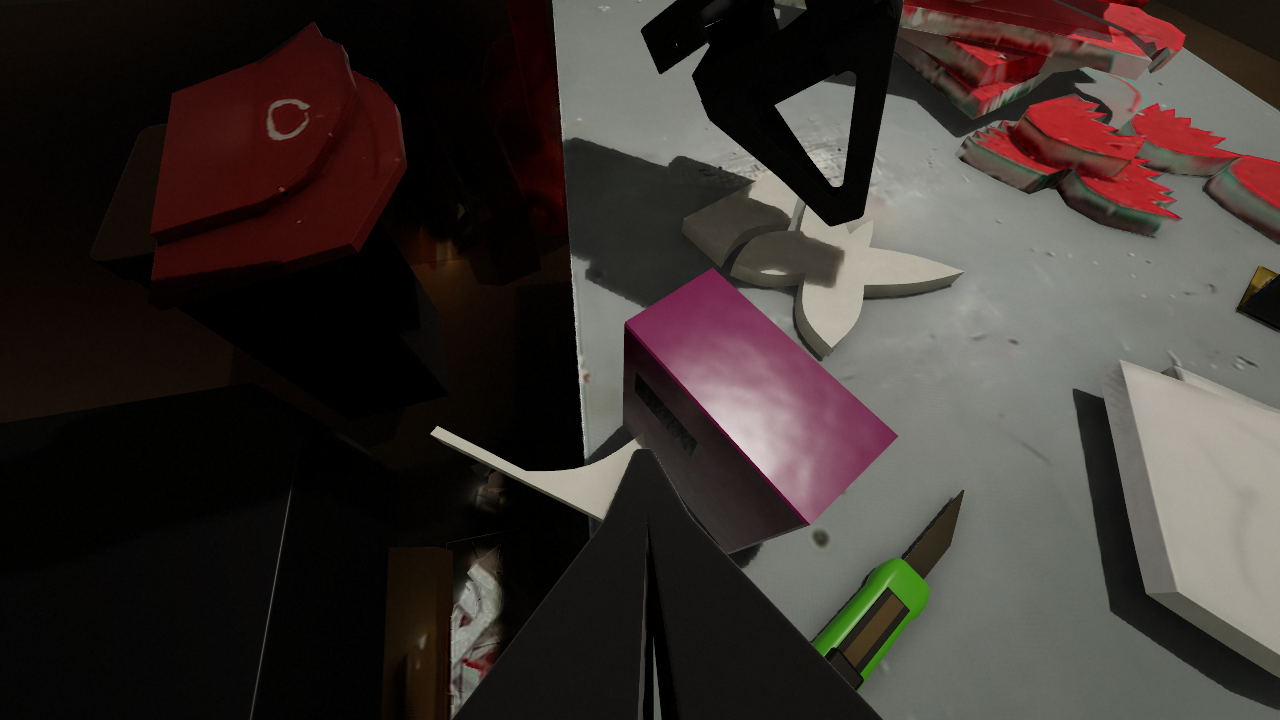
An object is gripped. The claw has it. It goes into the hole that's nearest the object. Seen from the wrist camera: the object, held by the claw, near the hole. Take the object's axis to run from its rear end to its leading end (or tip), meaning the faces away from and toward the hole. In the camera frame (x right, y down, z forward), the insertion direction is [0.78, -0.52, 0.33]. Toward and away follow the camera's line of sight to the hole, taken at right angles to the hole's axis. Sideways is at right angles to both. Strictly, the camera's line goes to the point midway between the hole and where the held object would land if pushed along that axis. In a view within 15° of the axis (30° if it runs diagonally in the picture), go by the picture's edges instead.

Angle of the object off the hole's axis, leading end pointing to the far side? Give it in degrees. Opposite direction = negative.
5
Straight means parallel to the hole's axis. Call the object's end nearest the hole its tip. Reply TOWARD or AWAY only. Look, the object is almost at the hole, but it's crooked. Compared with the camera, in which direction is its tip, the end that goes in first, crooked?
AWAY
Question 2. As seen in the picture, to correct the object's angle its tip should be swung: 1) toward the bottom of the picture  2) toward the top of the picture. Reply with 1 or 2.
1
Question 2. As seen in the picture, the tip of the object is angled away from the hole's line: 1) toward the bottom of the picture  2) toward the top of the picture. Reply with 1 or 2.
2
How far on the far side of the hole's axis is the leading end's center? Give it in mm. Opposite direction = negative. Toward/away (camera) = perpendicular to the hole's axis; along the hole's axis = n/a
9.0
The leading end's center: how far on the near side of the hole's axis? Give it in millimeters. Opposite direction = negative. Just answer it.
-9.0
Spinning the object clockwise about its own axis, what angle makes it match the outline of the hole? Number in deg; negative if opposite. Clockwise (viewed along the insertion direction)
3
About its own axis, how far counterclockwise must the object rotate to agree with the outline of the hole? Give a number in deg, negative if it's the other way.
-3
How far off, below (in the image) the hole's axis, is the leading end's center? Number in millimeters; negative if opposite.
1.7
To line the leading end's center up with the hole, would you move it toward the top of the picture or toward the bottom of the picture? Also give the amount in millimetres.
up, 1.7 mm
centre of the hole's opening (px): (663, 414)
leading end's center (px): (644, 436)
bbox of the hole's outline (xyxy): [634, 371, 698, 457]
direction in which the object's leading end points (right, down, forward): [0.42, -0.80, 0.44]
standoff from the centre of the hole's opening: 6.0 mm
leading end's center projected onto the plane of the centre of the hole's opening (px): (659, 425)
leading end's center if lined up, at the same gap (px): (646, 427)
